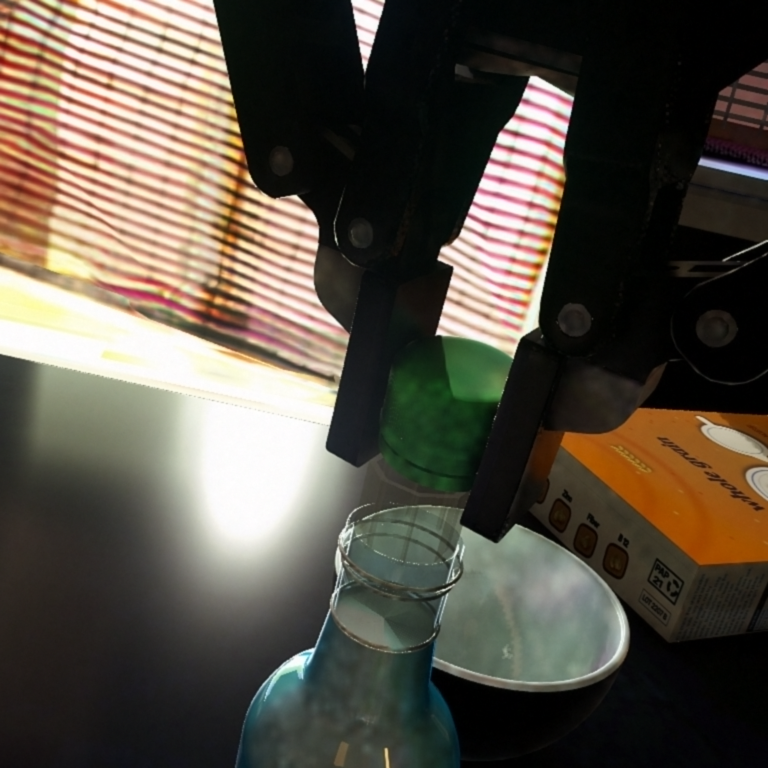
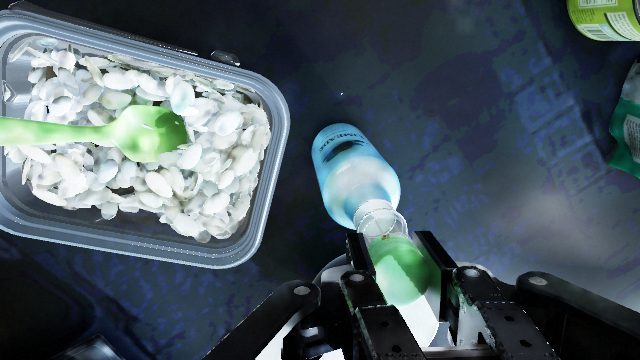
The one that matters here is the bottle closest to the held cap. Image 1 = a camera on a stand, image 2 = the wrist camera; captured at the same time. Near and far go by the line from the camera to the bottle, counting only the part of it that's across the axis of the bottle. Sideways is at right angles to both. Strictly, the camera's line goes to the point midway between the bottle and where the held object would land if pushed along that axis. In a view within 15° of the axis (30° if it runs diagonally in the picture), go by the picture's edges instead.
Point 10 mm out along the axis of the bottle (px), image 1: (433, 425)
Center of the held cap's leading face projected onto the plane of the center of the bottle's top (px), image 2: (386, 254)
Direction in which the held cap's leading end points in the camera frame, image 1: [-0.16, 0.84, 0.53]
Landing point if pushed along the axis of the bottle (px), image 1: (435, 475)
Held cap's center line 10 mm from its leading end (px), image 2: (394, 270)
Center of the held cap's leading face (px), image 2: (389, 261)
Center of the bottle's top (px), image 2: (391, 251)

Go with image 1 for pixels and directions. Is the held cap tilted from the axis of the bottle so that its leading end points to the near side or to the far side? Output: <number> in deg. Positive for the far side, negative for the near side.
+13

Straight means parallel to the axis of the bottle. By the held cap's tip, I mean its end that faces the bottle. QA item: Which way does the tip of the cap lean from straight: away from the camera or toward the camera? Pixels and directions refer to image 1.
The tip leans 13° away from the camera.
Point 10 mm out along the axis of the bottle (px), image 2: (398, 264)
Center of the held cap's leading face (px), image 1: (442, 449)
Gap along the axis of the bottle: 6 mm
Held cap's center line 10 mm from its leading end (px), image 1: (453, 406)
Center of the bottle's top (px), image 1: (421, 472)
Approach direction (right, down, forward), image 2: [-0.10, -0.36, 0.93]
